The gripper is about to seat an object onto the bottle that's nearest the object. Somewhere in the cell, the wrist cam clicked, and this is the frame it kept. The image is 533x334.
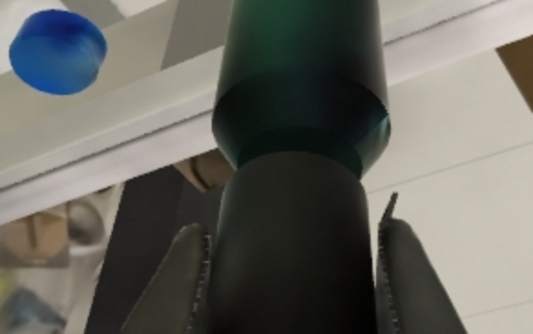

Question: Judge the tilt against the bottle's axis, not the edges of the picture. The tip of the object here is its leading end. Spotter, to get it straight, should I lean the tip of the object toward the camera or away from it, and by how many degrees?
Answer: Toward the camera, 7°
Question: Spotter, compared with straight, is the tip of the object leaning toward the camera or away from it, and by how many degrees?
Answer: Away from the camera, 7°
